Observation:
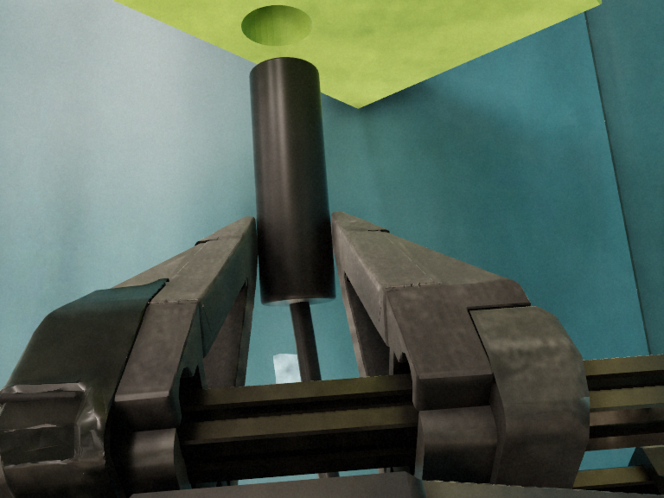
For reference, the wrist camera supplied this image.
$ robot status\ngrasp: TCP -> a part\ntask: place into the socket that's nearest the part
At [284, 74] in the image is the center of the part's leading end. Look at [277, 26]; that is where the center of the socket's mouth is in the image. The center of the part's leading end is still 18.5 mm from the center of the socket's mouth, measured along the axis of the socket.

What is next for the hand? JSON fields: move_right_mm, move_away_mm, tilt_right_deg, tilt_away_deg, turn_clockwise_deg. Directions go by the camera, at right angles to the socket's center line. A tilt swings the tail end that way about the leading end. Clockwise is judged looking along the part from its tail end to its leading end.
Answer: {"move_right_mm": -1.2, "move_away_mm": 3.3, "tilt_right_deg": 0, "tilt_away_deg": 0, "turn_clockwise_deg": 0}
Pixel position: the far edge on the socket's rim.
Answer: [278, 46]
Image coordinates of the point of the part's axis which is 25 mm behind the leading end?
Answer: [289, 149]
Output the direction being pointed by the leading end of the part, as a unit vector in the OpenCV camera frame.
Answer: [-0.08, -0.98, 0.19]
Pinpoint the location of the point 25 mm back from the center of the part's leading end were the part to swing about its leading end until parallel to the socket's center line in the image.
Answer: [289, 149]
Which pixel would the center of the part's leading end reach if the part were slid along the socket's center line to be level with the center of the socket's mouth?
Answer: [280, 20]
